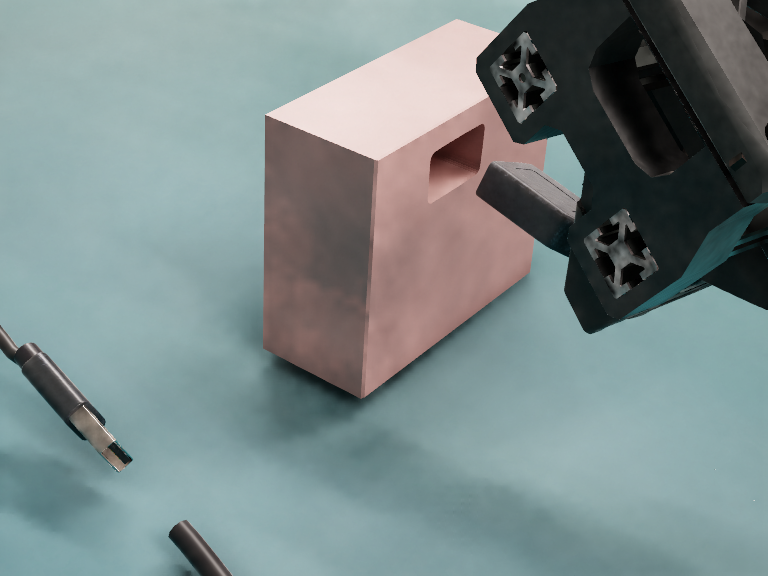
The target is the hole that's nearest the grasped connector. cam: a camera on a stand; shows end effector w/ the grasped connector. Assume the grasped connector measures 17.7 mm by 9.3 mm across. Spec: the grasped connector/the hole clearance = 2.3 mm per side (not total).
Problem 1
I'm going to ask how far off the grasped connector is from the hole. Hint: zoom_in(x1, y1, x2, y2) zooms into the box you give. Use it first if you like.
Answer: zoom_in(360, 50, 660, 350)
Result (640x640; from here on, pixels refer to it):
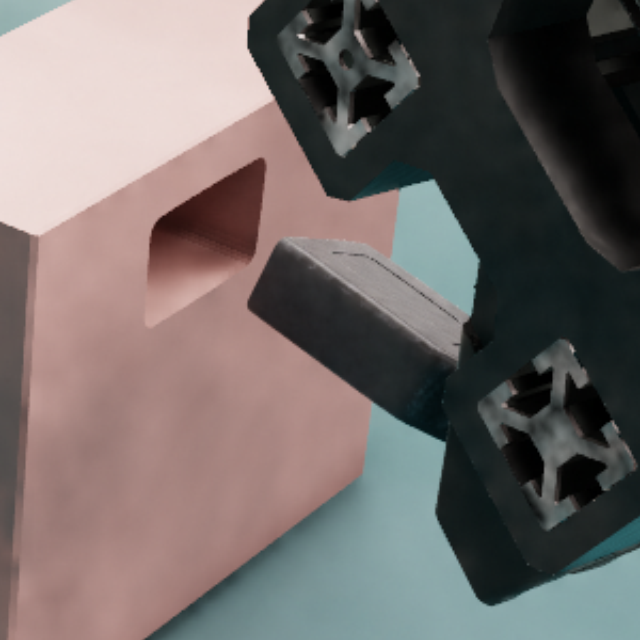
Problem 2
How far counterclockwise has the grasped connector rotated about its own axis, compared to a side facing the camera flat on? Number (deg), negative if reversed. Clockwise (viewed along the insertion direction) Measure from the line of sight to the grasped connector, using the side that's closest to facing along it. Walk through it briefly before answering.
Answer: Across its leading end, its midline runs from (285, 311) to (324, 236)
Square to the camera, that would run from (279, 309) to (330, 238)
So it's rolled about 17° counterclockwise
Answer: 17
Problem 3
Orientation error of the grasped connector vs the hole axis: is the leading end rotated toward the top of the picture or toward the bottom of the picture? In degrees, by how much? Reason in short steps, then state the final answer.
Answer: Leading end at (304, 273)
20 mm back along its center line: (440, 371)
If it were straight, that would be at (465, 337)
The difference has a component of 40.5 px toward the bottom of the picture
At about 9.69 px/mm, that's 40.5 / 9.69 = 4.2 mm
Its rear end leans asin(4.2 / 20) = 12° that way, so its leading end points toward the top of the picture
Answer: Up, 12 degrees
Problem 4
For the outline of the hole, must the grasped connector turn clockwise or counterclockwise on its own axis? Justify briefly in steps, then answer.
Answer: Across its leading end, its midline runs from (285, 311) to (324, 236)
Matched to the hole, that would run from (295, 308) to (313, 238)
So it's rolled about 22° clockwise
Answer: Counterclockwise
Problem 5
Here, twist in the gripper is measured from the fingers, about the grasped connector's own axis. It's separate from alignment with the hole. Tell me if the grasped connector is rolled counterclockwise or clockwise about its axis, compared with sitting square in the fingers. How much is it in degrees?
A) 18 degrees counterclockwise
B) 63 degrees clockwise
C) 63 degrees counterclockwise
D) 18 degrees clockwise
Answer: D
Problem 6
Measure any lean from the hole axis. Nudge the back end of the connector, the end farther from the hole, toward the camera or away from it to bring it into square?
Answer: Away from it
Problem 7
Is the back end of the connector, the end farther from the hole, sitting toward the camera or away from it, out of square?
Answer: Toward the camera
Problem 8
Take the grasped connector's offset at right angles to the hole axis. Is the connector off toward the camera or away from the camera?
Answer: toward the camera
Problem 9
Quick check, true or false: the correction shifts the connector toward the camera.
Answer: False
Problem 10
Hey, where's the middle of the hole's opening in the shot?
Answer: (205, 241)
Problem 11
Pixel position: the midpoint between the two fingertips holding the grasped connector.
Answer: (514, 499)
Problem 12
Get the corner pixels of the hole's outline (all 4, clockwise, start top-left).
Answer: (151, 221), (267, 151), (256, 261), (142, 334)
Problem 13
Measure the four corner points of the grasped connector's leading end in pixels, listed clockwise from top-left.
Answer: (277, 232), (368, 240), (330, 313), (238, 308)
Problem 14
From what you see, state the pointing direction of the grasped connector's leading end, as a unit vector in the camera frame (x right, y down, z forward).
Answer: [-0.66, -0.55, 0.51]
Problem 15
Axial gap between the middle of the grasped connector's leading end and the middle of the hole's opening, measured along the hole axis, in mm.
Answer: 14.2 mm
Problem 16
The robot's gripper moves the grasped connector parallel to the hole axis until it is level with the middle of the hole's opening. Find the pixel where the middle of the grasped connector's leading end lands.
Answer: (196, 230)
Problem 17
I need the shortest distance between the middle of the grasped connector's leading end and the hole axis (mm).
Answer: 3.1 mm
